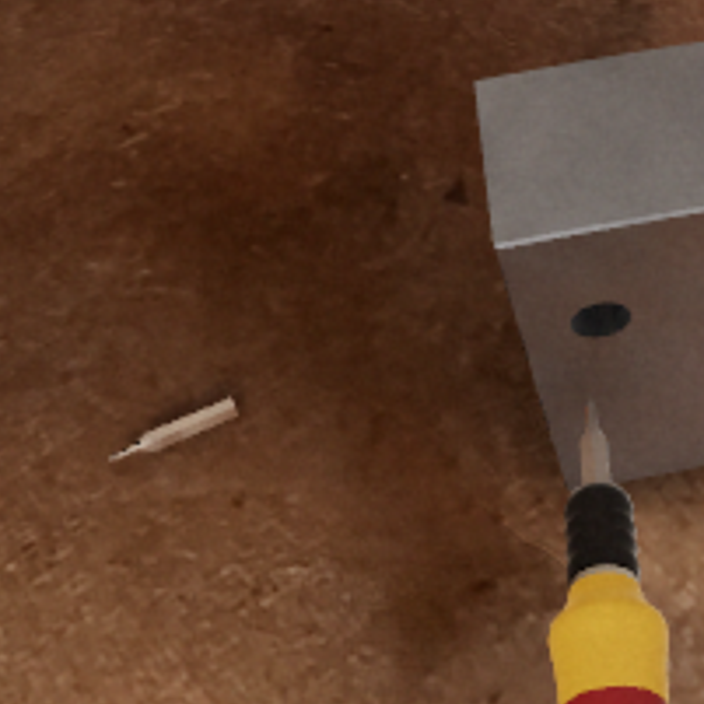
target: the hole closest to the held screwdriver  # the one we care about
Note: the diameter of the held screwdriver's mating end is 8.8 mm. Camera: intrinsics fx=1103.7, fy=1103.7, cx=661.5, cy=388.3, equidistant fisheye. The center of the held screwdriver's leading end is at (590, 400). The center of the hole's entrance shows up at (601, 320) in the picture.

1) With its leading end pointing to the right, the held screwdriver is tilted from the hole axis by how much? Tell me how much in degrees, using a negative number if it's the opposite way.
4

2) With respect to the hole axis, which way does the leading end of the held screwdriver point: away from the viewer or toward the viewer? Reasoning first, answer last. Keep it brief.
If it were straight, the held screwdriver would be seen about 61° from end-on
It's seen about 45° from end-on
Its tail end leans 61 - 45 = 16° toward the viewer, so its leading end points away from the viewer
So: Away

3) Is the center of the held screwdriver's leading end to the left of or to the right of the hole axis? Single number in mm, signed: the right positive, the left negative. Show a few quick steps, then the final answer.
Leading end at (590, 400), hole at (601, 320)
Gap along the axis ≈ 12.3 mm
Pushed straight in, it lands at (579, 335)
Its miss has a component of 24.1 px to the left
Scale that way ≈ 6.21 px/mm
Offset = 24.1 / 6.21 = 3.9 mm
So: -3.9

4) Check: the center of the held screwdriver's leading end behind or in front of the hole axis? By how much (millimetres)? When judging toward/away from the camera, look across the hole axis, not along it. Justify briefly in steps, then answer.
Leading end at (590, 400), hole at (601, 320)
Gap along the axis ≈ 12.3 mm
Pushed straight in, it lands at (579, 335)
Its miss has a component of 10.7 px away from the viewer
Scale that way ≈ 3.33 px/mm
Offset = 10.7 / 3.33 = 3.2 mm
So: 3.2 mm behind

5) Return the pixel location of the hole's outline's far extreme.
(603, 336)

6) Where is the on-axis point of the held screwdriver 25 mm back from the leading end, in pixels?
(599, 526)

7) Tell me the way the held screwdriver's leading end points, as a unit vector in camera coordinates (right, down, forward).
[-0.10, -0.70, 0.70]

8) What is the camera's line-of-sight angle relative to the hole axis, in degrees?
57
